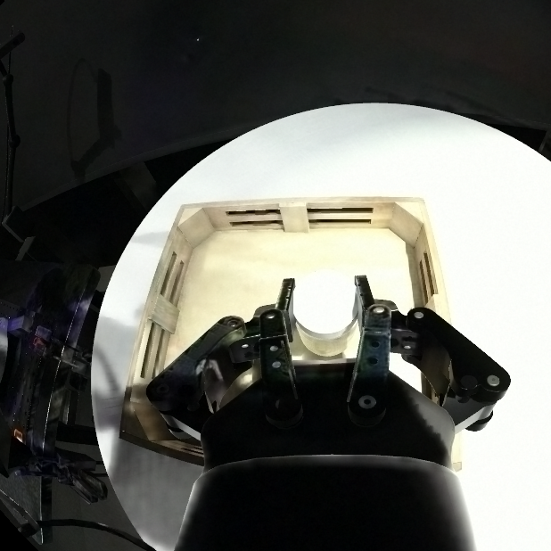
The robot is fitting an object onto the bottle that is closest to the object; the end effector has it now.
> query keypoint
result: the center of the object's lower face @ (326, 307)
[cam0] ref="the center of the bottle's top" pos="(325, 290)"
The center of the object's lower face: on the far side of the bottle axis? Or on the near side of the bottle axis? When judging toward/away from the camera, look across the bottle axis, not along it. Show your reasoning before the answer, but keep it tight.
Bottom at (326, 307), bottle at (325, 290)
Gap along the axis ≈ 19.1 mm
Pushed straight on, it lands at (327, 317)
Its miss has a component of 27.9 px to the near side
Scale that way ≈ 1.34 px/mm
Offset = 27.9 / 1.34 = 20.8 mm
=> Near side
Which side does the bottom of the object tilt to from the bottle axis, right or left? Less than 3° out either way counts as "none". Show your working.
Bottom at (326, 307)
10 mm back along its center line: (325, 300)
If it were straight, that would be at (325, 300)
The difference has a component of 0.0 px left
At about 1.75 px/mm, that's 0.0 / 1.75 = 0.0 mm
Its top leans asin(0.0 / 10) = 0° that way
=> none
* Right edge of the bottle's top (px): (349, 287)
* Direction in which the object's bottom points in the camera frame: [0.08, 0.52, 0.85]
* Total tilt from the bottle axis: 1°
